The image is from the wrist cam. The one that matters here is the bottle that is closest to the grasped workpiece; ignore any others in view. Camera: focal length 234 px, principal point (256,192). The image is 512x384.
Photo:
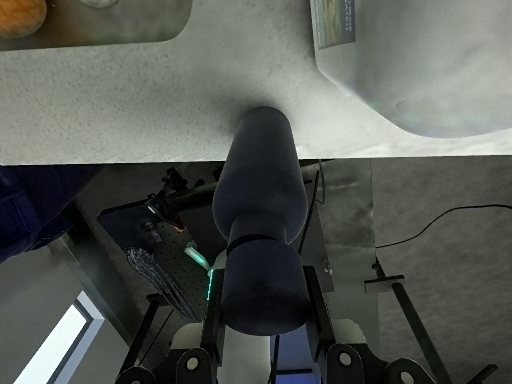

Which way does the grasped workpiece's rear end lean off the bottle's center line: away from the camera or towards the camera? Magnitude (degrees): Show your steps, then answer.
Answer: If it were straight, the grasped workpiece would be seen about 51° from end-on
It's seen about 51° from end-on
Its rear end leans 51 - 51 = 0°
Final answer: 0°
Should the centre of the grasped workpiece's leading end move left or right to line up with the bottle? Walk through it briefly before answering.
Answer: Leading end at (263,265), bottle at (256,256)
Gap along the axis ≈ 9.2 mm
Pushed straight on, it lands at (264,252)
Its miss has a component of 7.1 px right
Scale that way ≈ 1.69 px/mm
Offset = 7.1 / 1.69 = 4.2 mm
Final answer: Left
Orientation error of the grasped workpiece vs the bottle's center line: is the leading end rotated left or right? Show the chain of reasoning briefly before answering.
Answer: Leading end at (263,265)
20 mm back along its center line: (265,299)
If it were straight, that would be at (262,299)
The difference has a component of 2.4 px right
At about 2.08 px/mm, that's 2.4 / 2.08 = 1.2 mm
Its rear end leans asin(1.2 / 20) = 3° that way, so its leading end points left
Final answer: Left
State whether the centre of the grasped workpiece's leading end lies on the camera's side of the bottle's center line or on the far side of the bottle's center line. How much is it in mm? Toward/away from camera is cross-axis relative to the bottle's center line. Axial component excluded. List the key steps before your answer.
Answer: Leading end at (263,265), bottle at (256,256)
Gap along the axis ≈ 9.2 mm
Pushed straight on, it lands at (264,252)
Its miss has a component of 3.9 px towards the camera
Scale that way ≈ 1.16 px/mm
Offset = 3.9 / 1.16 = 3.4 mm
Final answer: Camera's side, 3.4 mm
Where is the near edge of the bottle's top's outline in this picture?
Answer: (257,233)
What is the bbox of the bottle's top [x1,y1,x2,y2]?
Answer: [226, 234, 287, 275]
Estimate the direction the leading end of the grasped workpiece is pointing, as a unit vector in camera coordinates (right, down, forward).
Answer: [-0.01, -0.56, 0.83]
